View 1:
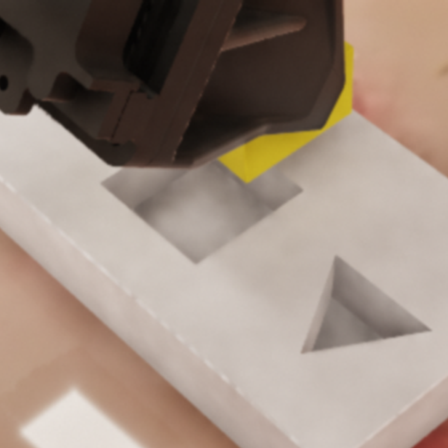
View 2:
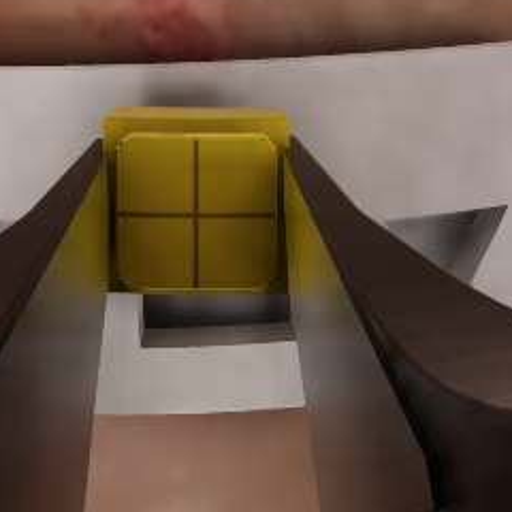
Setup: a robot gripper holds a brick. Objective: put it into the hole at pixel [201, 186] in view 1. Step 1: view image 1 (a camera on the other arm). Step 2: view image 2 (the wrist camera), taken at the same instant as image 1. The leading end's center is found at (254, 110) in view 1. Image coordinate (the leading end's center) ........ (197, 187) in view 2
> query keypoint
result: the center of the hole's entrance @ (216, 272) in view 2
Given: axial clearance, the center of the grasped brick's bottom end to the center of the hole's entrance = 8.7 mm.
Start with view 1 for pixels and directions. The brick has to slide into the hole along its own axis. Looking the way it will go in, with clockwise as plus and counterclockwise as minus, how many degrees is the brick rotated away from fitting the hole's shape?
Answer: +2.6°
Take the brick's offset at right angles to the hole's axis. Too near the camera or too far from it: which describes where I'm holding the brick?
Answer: Too far from it.
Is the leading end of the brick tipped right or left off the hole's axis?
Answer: right
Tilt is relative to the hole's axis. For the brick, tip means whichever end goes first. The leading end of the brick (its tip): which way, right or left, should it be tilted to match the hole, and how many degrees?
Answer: Left, 3.7°
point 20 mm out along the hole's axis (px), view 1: (200, 120)
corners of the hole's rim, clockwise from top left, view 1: (99, 183), (207, 115), (304, 190), (195, 265)
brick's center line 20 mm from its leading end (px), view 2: (196, 210)
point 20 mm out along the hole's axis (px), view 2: (220, 296)
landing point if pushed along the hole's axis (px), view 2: (197, 182)
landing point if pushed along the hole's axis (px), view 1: (253, 139)
